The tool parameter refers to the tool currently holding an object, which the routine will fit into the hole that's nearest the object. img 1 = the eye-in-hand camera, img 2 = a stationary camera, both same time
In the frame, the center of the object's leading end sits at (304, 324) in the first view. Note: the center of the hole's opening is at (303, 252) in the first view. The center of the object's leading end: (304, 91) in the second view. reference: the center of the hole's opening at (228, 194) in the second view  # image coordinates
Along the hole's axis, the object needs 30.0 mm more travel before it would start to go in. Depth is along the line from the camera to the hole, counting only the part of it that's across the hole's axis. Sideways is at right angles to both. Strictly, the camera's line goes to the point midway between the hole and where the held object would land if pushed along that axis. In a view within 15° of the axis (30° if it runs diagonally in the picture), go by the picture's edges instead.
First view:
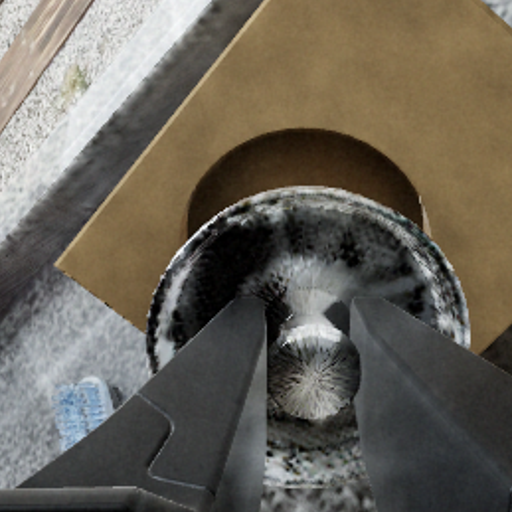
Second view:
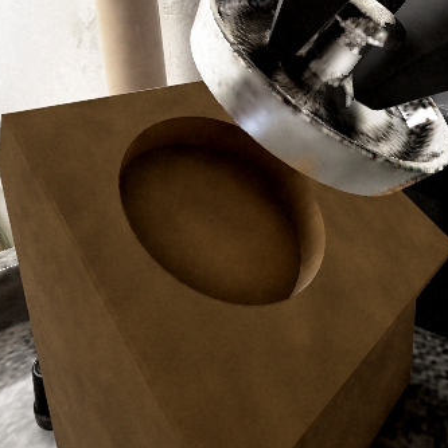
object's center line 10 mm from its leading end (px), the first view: (309, 354)
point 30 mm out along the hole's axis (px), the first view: (302, 323)
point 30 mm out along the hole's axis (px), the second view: (302, 89)
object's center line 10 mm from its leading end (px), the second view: (343, 43)
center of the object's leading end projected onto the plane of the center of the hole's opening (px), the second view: (230, 195)
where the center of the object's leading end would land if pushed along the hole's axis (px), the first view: (305, 252)

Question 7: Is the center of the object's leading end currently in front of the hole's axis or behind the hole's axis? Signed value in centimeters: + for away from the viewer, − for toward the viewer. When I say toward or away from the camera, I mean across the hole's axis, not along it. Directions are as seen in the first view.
0.0

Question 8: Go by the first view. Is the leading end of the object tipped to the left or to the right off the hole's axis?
left

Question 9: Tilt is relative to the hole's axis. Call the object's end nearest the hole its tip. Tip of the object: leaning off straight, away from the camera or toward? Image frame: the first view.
Away

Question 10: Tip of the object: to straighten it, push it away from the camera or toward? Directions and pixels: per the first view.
Toward

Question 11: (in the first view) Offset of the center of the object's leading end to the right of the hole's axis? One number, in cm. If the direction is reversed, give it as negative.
0.0

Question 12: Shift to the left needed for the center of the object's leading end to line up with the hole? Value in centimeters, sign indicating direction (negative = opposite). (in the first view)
0.0
